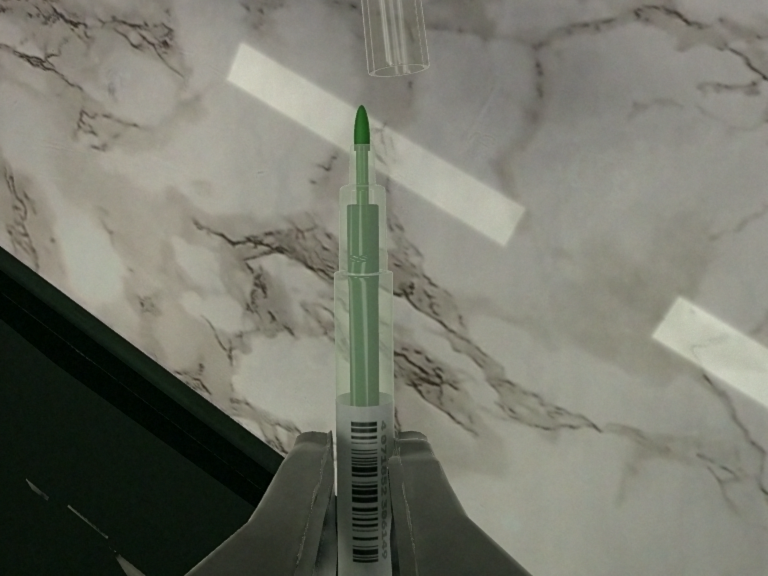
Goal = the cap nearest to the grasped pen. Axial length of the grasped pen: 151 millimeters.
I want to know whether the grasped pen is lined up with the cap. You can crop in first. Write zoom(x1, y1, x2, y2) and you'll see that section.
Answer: zoom(240, 0, 510, 270)
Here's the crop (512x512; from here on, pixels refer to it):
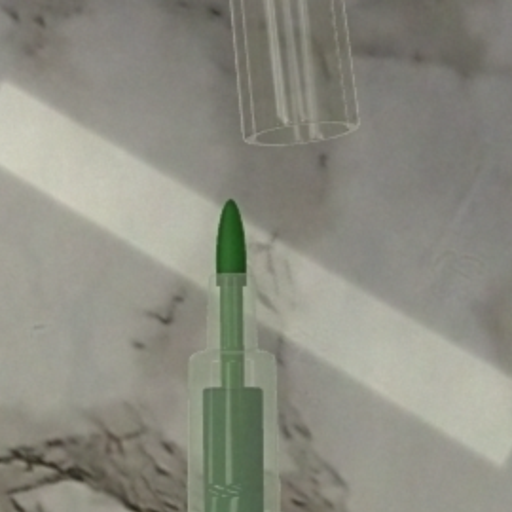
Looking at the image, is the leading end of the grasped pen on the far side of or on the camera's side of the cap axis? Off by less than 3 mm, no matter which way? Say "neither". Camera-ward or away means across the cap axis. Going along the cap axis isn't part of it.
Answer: Camera's side
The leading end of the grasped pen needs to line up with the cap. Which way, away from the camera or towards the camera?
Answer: Away
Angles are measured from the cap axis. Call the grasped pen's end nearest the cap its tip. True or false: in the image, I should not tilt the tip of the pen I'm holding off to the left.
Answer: False
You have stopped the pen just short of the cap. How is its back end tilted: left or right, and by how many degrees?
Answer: Left, 6.4°
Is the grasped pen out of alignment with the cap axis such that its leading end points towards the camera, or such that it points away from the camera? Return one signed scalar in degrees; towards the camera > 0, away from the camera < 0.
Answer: 3.8
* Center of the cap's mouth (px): (301, 133)
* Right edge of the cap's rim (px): (349, 127)
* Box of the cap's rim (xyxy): [254, 123, 348, 143]
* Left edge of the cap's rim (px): (254, 139)
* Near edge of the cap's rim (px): (301, 124)
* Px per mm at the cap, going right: 11.2
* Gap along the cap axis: 0.0062 m
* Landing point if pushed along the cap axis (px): (221, 124)
